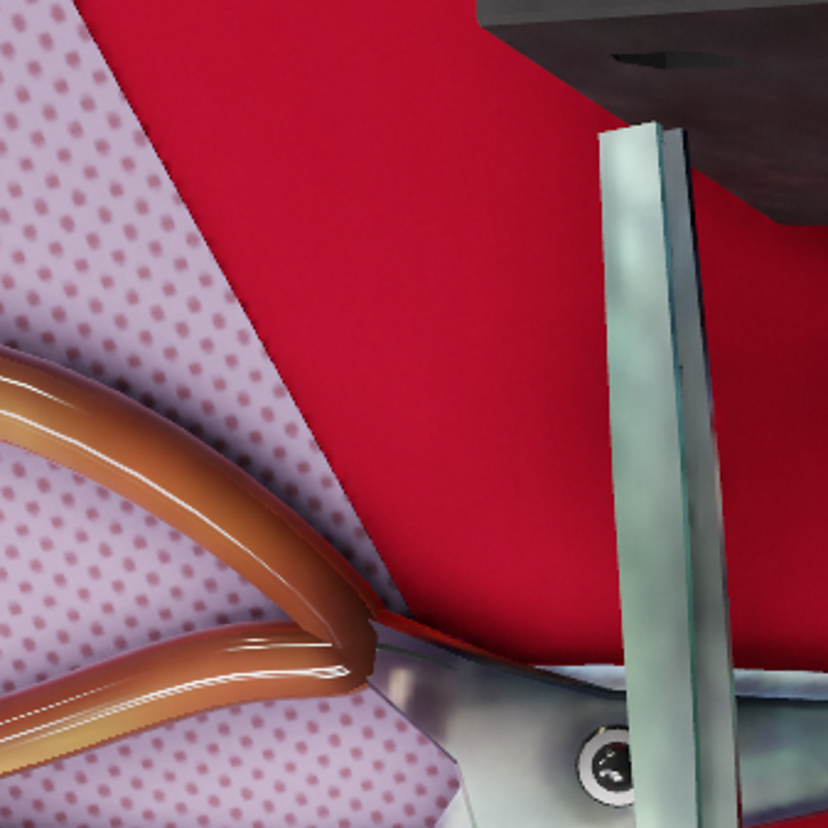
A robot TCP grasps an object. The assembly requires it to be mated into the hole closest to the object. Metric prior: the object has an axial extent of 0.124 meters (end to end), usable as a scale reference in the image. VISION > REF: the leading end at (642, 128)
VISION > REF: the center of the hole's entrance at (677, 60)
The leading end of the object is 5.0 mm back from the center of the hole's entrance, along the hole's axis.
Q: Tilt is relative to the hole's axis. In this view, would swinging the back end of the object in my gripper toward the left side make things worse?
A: No
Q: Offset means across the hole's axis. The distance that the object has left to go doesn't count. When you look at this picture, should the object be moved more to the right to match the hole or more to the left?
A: right
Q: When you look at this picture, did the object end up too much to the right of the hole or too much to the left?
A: left
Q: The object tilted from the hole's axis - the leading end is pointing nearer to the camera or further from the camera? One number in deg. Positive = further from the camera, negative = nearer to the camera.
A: 1.9
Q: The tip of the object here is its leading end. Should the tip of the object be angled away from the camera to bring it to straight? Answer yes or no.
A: no
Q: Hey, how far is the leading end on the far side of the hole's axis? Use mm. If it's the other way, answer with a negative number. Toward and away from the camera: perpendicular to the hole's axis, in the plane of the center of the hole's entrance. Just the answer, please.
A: 0
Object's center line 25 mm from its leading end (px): (664, 465)
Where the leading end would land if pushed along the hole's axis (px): (648, 54)
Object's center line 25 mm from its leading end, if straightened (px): (614, 464)
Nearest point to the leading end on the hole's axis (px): (671, 133)
